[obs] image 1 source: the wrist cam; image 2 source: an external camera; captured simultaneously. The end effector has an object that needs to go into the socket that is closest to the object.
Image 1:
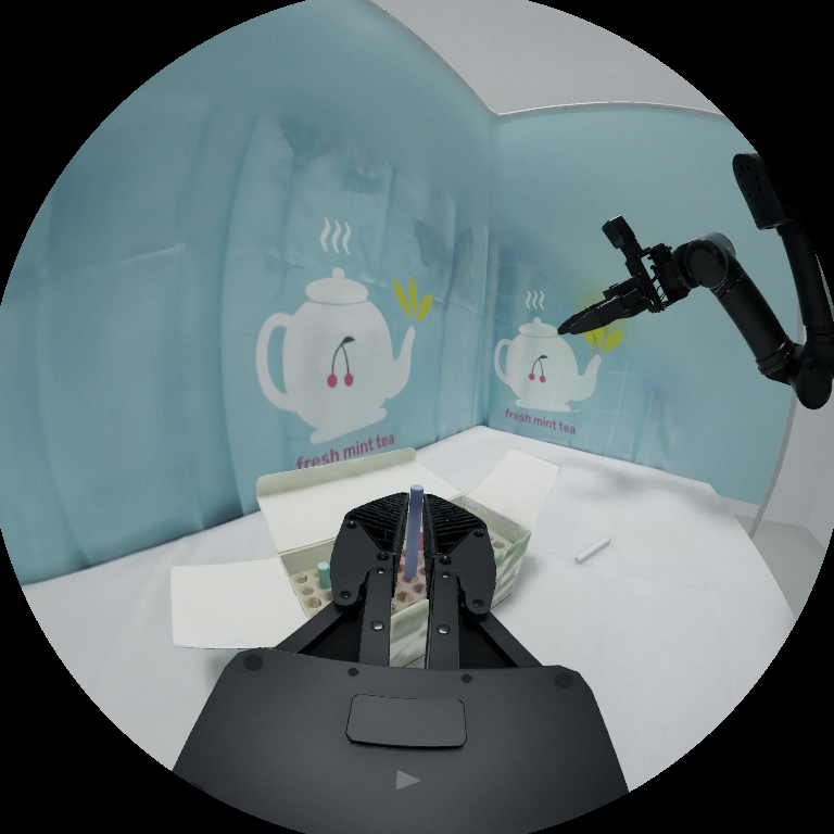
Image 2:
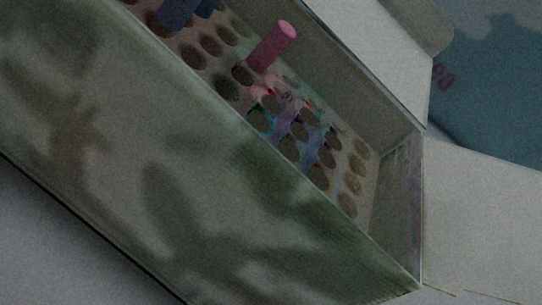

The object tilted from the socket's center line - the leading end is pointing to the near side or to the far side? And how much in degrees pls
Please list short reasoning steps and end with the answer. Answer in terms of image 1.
If it were straight, the object would be seen about 45° from end-on
It's seen about 47° from end-on
Its tail end leans 47 - 45 = 2° to the far side, so its leading end points to the near side
Answer: 2° to the near side

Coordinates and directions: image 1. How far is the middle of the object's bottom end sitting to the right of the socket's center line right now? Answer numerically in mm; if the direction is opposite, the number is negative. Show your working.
Leading end at (410, 574), socket at (412, 578)
Gap along the axis ≈ 2.0 mm
Pushed straight in, it lands at (410, 576)
Its miss has a component of 2.5 px left
Scale that way ≈ 1.43 px/mm
Offset = 2.5 / 1.43 = 1.7 mm
Answer: -1.7

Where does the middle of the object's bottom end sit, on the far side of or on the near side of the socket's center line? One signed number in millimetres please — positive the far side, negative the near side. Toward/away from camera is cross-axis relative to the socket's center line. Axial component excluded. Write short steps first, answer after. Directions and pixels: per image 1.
Image 1: leading end at (410, 574), socket at (412, 578)
Image 2: leading end at (169, 20), socket at (160, 27)
Let g be the gap along the axis, d the offset away from image 1's camera, and s the offset to the right in image 1
s ≈ -1.8 mm
In image 1 it looks 3.3 mm out along the axis: 0.7 g + 0.72 d = 3.3
In image 2 it looks 1.3 mm across the axis (right is positive): 0.85 d + 0.52 s = 1.3
Solving: g = 2.0 mm, d = 2.6 mm
Answer: 2.6
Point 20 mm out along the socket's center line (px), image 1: (414, 558)
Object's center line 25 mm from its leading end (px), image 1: (412, 547)
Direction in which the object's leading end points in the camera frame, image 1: [-0.07, 0.97, 0.22]
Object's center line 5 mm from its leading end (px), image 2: (177, 8)
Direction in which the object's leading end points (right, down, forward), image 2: [-0.63, 0.52, 0.58]
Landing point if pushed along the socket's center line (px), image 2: (166, 25)
